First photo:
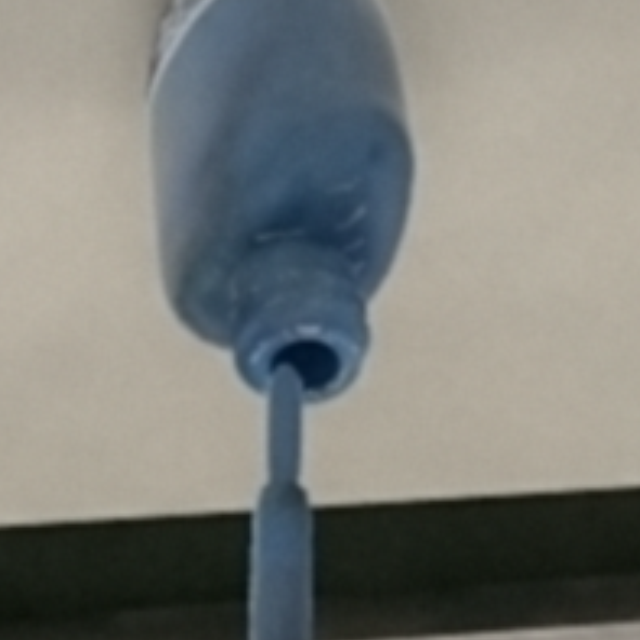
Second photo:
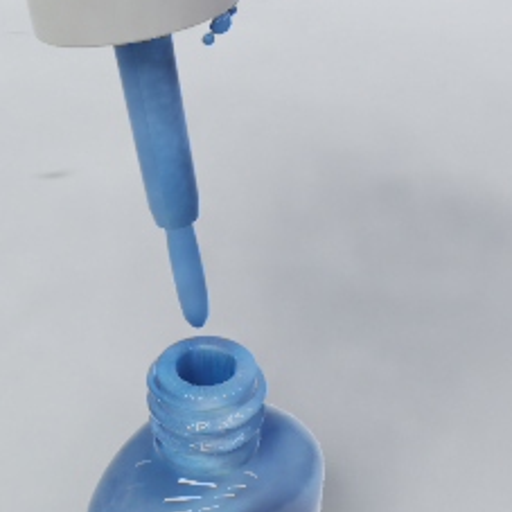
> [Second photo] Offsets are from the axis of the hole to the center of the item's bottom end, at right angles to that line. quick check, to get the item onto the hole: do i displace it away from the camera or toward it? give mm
toward the camera, 3 mm
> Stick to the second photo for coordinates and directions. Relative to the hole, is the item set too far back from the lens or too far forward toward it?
Too far back from the lens, 3 mm.
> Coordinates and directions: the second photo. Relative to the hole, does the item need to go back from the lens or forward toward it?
Forward toward the lens, 3 mm.
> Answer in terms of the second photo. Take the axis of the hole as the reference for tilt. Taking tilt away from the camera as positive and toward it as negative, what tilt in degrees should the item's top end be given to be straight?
+4°
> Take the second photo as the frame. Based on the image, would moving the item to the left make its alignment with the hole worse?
Yes
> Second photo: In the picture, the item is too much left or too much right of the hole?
Too much left
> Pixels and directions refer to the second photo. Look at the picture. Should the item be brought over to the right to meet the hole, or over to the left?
right
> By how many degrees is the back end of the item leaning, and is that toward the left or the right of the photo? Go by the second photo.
8°, toward the left.
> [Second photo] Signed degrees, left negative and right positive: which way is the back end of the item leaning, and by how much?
-8°
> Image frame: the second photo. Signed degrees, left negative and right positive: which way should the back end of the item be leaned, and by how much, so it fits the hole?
+8°
